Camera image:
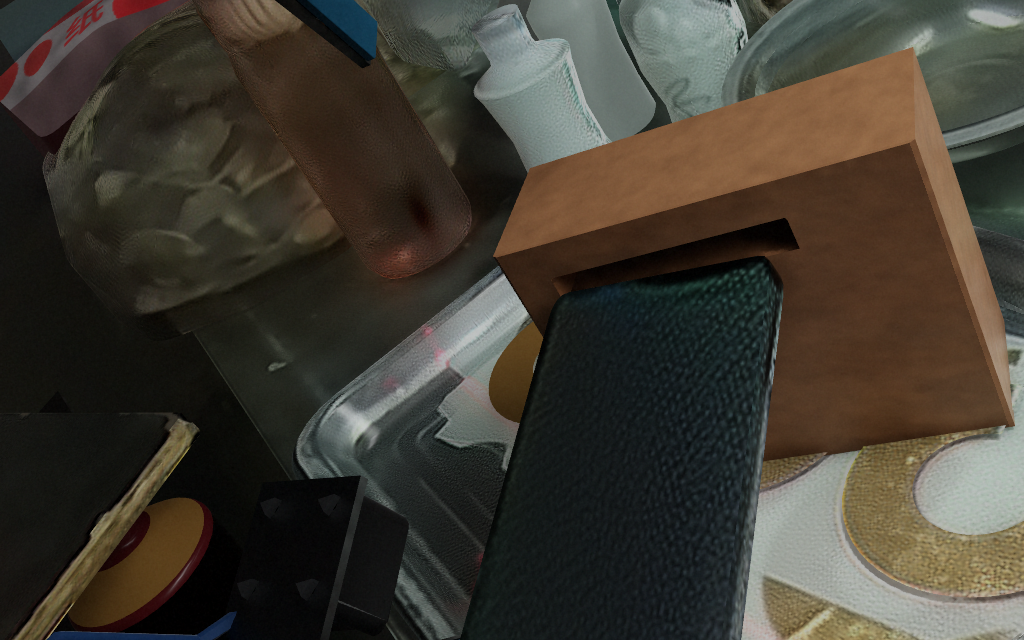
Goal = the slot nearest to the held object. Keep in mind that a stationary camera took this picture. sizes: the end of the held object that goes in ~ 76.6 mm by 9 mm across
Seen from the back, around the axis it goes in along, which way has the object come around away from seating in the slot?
Counterclockwise
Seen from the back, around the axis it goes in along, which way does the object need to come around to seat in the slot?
Clockwise
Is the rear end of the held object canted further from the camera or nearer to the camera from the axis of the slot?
Further
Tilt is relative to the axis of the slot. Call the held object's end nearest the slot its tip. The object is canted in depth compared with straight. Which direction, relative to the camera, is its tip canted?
Toward the camera
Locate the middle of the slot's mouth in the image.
x=669, y=264
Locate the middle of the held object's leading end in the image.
x=665, y=280
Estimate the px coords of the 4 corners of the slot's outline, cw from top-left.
x=550, y=278, x=786, y=217, x=799, y=248, x=566, y=305
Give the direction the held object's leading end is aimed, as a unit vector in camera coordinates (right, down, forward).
[0.24, -0.82, 0.52]
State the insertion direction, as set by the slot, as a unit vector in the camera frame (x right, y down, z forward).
[0.24, -0.65, 0.72]
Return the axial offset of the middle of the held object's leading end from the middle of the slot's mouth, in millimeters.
9 mm
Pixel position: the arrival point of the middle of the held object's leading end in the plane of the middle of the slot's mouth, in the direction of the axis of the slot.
x=669, y=263
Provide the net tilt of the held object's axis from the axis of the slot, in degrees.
15°
